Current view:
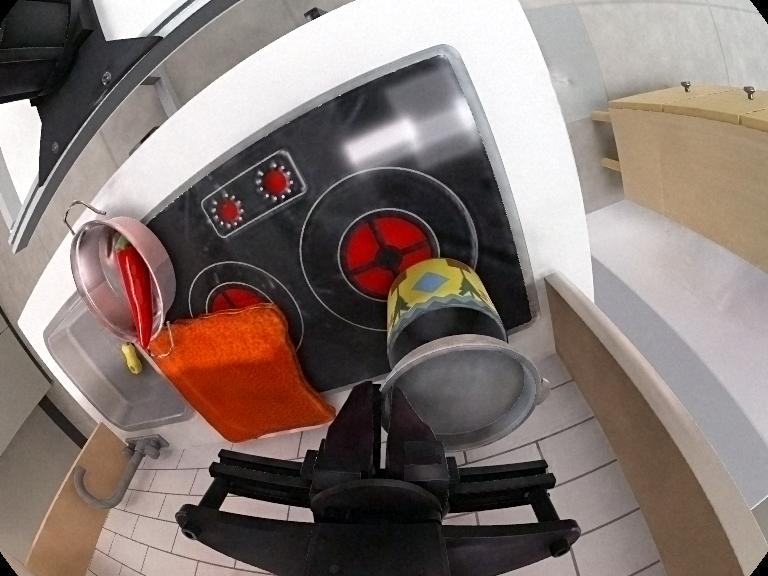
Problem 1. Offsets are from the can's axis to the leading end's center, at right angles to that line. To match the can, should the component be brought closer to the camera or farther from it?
Farther
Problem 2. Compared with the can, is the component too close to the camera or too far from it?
Too close
